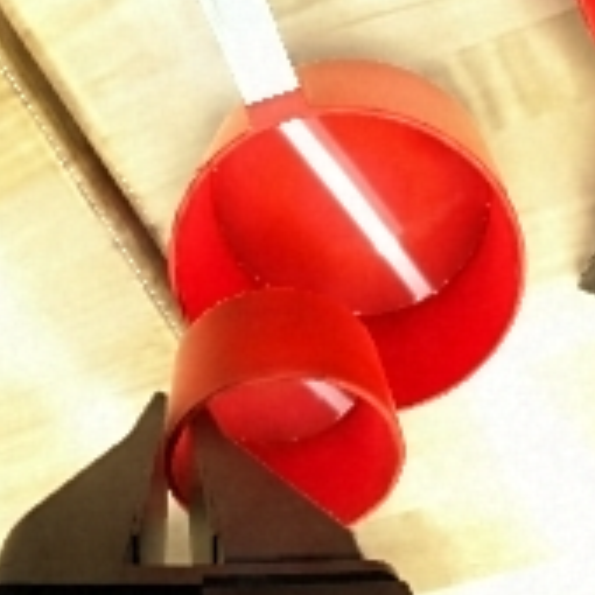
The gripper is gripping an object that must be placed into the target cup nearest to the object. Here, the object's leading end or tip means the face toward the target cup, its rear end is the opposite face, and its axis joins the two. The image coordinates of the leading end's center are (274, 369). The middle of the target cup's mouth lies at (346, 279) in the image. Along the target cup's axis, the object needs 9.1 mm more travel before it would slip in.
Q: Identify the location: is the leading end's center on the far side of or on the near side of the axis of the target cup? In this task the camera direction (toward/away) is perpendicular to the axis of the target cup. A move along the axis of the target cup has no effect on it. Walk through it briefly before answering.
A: Leading end at (274, 369), target cup at (346, 279)
Gap along the axis ≈ 9.1 mm
Pushed straight in, it lands at (278, 347)
Its miss has a component of 75.9 px to the far side
Scale that way ≈ 3.34 px/mm
Offset = 75.9 / 3.34 = 22.7 mm
So: far side
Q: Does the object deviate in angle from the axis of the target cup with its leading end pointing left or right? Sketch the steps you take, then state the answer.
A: Leading end at (274, 369)
30 mm back along its center line: (283, 452)
If it were straight, that would be at (260, 451)
The difference has a component of 22.4 px right
At about 4.52 px/mm, that's 22.4 / 4.52 = 5.0 mm
Its rear end leans asin(5.0 / 30) = 10° that way, so its leading end points left
So: left
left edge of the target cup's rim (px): (174, 260)
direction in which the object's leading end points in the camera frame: [-0.03, -0.65, 0.76]
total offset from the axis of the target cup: 27.2 mm
